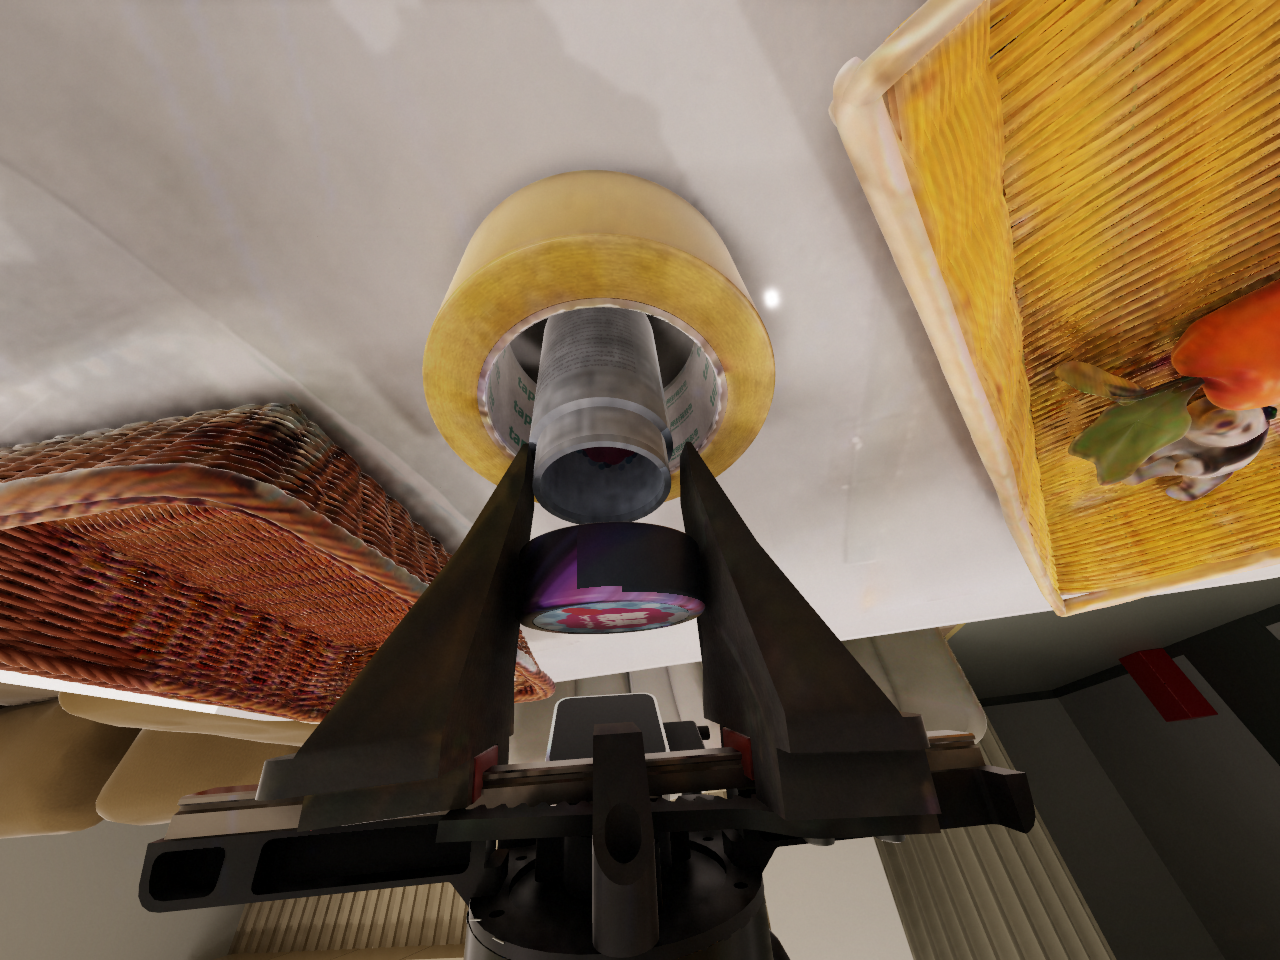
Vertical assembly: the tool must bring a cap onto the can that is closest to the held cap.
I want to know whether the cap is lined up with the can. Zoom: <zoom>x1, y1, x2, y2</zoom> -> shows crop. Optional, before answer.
<zoom>460, 400, 720, 660</zoom>
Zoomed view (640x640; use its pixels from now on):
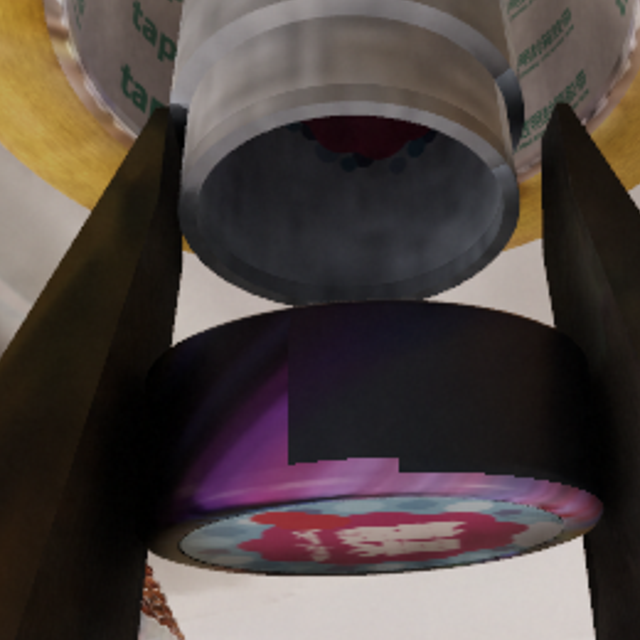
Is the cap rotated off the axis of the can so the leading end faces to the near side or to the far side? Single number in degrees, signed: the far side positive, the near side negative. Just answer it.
-10
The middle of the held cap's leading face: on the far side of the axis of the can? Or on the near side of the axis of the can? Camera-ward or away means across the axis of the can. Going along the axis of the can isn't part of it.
Far side
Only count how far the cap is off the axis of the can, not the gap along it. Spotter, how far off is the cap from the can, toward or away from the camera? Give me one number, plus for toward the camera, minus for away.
-8.4 mm
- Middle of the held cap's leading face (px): (370, 383)
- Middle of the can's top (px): (352, 220)
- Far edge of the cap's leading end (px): (371, 442)
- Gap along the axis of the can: 17.1 mm
